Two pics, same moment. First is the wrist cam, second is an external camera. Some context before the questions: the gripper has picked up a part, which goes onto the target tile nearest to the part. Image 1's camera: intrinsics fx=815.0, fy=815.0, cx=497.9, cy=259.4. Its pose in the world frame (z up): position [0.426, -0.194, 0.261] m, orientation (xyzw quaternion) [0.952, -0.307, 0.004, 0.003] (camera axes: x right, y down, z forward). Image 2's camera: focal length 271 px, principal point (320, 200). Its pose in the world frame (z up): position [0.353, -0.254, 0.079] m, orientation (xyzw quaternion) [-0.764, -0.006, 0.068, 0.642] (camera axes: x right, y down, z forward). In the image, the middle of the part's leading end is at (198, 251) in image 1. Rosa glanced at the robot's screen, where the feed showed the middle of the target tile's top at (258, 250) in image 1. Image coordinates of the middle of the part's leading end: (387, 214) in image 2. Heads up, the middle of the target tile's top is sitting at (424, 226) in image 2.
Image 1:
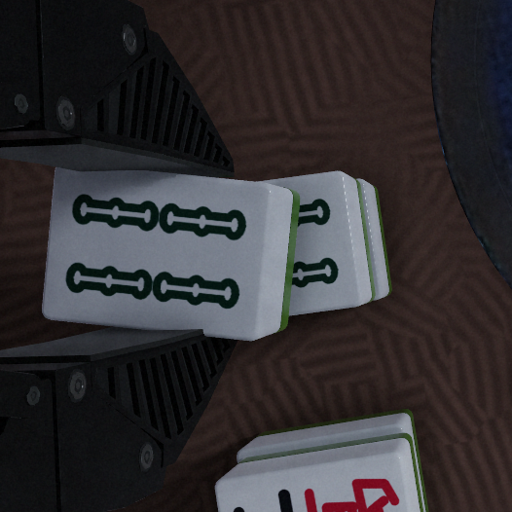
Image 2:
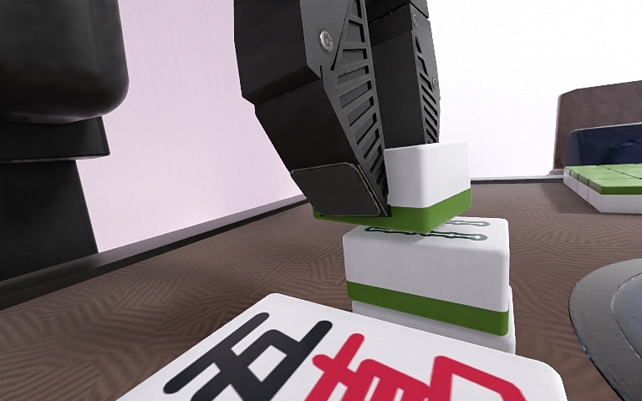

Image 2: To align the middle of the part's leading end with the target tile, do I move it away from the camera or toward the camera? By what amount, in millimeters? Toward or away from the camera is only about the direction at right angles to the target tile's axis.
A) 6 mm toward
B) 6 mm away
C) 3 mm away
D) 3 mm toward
A
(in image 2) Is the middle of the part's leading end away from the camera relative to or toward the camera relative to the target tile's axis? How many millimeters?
6 mm away
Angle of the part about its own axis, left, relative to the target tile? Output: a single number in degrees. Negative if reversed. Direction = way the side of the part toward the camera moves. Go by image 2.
14
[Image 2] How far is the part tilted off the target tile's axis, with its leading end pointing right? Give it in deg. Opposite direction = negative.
1
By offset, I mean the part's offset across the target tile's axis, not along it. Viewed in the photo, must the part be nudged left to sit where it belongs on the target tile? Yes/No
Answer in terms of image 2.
No
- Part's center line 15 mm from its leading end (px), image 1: (173, 251)
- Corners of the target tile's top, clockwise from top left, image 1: (153, 194), (345, 168), (363, 306), (171, 332)
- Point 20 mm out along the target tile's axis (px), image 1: (234, 249)
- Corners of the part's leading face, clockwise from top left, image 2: (311, 219), (365, 202), (473, 208), (427, 235)
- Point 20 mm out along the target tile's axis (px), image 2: (422, 170)
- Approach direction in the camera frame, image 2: [0.10, 0.98, 0.17]
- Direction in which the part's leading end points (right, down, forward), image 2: [0.12, 0.98, 0.16]
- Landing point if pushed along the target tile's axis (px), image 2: (387, 222)
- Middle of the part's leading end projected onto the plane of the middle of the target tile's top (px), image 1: (202, 251)
